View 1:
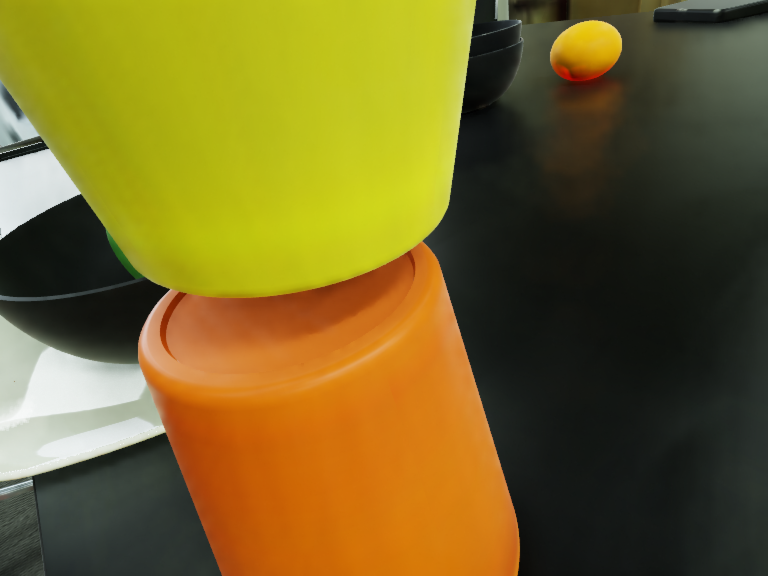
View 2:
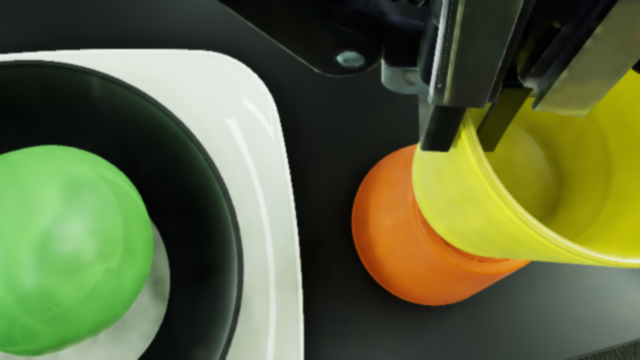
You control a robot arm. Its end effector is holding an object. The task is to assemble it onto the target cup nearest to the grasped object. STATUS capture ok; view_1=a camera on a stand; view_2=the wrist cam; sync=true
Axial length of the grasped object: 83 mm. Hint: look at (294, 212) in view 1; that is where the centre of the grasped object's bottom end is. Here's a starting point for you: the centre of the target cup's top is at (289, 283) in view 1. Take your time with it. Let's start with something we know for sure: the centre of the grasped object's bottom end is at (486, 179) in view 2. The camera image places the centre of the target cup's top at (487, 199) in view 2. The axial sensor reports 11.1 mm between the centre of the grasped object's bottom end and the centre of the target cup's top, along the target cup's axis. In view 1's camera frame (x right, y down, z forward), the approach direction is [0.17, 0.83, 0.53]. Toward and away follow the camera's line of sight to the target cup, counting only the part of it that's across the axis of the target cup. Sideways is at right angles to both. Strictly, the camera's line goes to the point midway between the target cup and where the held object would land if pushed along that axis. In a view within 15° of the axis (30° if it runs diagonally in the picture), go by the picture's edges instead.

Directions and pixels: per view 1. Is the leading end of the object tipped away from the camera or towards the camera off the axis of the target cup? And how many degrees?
3° away
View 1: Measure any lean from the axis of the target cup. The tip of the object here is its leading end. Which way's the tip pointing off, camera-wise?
Away from the camera.
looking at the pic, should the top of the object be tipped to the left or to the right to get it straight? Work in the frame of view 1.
left
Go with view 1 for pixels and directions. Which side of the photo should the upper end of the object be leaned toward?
The left.
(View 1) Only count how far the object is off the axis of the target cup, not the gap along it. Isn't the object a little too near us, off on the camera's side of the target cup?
No
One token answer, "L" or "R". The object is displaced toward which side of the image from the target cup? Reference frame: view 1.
R
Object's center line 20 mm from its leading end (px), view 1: (267, 94)
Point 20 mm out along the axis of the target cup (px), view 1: (253, 178)
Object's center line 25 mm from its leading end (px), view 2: (516, 161)
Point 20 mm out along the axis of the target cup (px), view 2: (506, 190)
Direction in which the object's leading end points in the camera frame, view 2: [-0.14, 0.22, 0.96]
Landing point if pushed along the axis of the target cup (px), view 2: (477, 184)
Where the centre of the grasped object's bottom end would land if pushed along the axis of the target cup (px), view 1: (310, 265)
